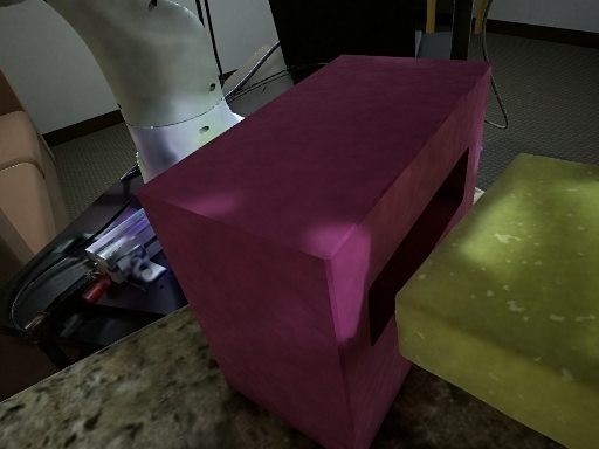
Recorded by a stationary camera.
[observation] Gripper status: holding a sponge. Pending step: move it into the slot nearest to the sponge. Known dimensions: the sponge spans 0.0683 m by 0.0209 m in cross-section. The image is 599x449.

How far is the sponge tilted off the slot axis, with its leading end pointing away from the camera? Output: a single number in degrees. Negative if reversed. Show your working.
If it were straight, the sponge would be seen about 80° from end-on
It's seen about 72° from end-on
Its back end leans 80 - 72 = 8° toward the camera, so its leading end points away from the camera
Answer: 8

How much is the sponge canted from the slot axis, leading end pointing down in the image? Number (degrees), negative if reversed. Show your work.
Leading end at (463, 241)
20 mm back along its center line: (546, 268)
If it were straight, that would be at (548, 264)
The difference has a component of 3.8 px down in the image
At about 4.24 px/mm, that's 3.8 / 4.24 = 0.9 mm
Its back end leans asin(0.9 / 20) = 3° that way, so its leading end points up in the image
Answer: -3

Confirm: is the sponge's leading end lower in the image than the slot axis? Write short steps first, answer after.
Leading end at (463, 241), slot at (426, 234)
Gap along the axis ≈ 10.1 mm
Pushed straight in, it lands at (425, 231)
Its miss has a component of 3.2 px up in the image
Scale that way ≈ 3.59 px/mm
Offset = 3.2 / 3.59 = 0.9 mm
Answer: no
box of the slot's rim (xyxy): [367, 143, 469, 349]
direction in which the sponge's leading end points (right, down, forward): [-0.72, -0.29, 0.63]
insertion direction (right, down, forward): [-0.81, -0.26, 0.52]
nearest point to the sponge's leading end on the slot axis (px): (463, 244)
